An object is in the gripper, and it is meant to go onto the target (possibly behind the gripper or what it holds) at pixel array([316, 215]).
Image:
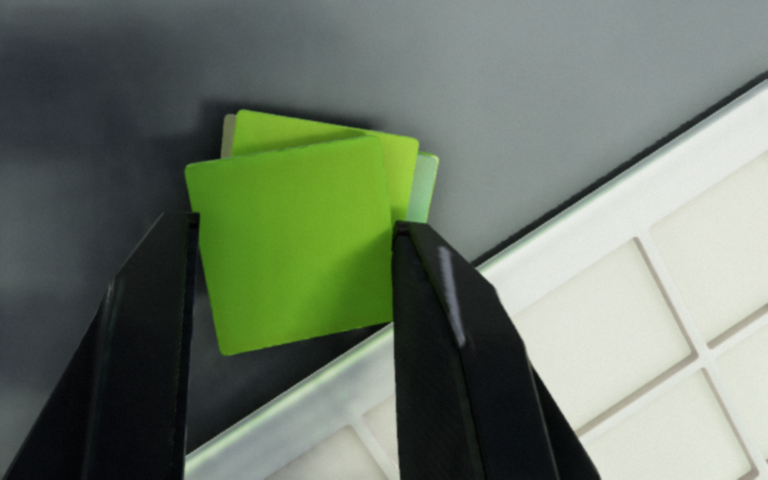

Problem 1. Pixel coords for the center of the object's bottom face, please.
(297, 242)
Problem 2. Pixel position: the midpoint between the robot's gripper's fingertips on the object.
(301, 232)
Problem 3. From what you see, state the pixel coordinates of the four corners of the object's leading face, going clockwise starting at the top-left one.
(183, 164), (374, 133), (401, 312), (220, 350)
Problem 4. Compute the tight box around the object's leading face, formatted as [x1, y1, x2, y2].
[183, 133, 401, 350]
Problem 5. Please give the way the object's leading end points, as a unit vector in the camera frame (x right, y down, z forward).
[-0.22, -0.16, 0.96]
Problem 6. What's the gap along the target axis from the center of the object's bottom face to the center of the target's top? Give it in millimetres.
Can't tell exactly when looking along the axis: about 2 to 14 mm. A look from the side would help.
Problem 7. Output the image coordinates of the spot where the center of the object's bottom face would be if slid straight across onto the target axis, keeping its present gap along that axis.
(319, 220)
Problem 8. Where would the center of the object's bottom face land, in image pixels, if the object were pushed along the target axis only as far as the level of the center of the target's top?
(295, 236)
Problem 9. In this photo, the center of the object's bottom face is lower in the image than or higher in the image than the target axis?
Lower
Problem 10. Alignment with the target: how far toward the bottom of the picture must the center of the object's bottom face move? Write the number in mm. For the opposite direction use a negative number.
-3.0
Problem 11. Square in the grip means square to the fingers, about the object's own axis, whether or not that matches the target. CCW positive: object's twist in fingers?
+15°
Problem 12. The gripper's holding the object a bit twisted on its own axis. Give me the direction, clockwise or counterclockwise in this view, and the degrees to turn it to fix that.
Clockwise, 15°
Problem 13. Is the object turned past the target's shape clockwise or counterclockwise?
counterclockwise
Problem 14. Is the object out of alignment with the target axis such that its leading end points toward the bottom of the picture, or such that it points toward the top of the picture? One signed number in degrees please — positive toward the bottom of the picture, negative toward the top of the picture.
3
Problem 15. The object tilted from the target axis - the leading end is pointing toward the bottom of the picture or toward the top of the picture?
Down
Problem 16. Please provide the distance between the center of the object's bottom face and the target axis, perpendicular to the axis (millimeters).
4.4 mm
